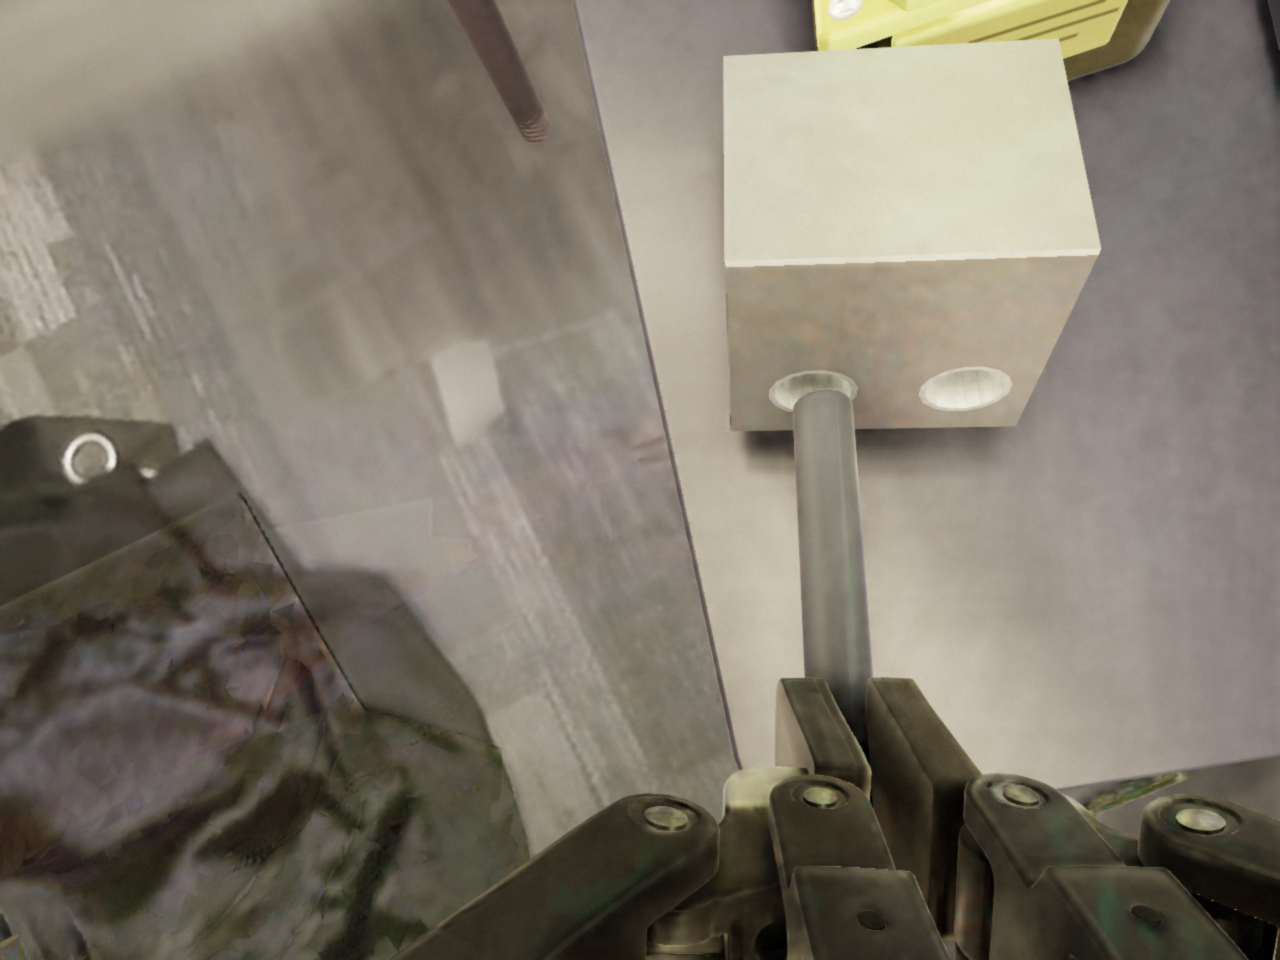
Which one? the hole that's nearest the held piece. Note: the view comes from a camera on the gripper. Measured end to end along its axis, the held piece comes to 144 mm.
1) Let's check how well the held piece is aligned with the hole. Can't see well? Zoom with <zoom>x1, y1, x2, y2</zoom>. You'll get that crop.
<zoom>660, 340, 970, 650</zoom>
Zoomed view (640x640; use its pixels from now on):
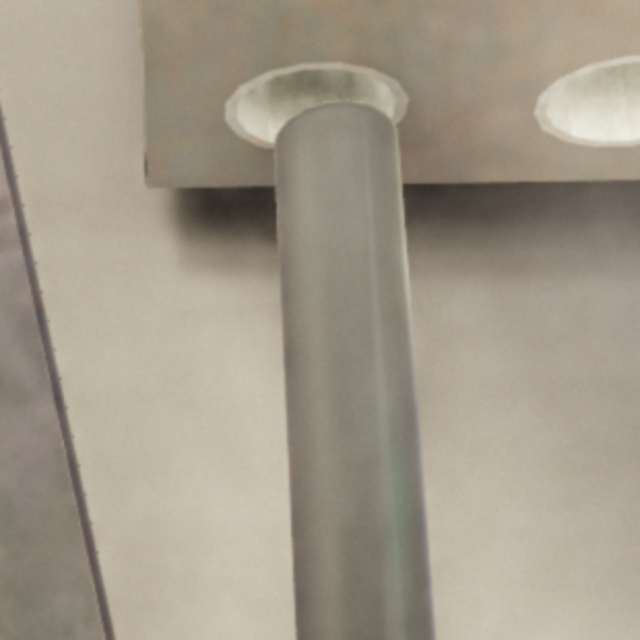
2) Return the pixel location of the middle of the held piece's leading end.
(335,122)
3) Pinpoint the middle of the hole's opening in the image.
(315,109)
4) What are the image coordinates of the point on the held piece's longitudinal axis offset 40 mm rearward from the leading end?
(362,530)
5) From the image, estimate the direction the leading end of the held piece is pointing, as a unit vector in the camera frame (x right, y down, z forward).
[0.02, -0.89, 0.45]
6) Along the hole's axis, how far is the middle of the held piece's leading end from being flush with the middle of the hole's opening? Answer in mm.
0.6 mm
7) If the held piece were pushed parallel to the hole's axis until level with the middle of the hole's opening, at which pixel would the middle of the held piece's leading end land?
(335,117)
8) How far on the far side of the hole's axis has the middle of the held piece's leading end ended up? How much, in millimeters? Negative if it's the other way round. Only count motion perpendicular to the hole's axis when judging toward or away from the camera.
1.6
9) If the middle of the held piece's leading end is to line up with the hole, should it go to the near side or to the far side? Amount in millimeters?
near side, 1.6 mm
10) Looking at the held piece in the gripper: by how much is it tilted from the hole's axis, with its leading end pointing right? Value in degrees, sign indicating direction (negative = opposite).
-1
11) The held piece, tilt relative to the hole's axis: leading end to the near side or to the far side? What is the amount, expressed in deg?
far side, 1°
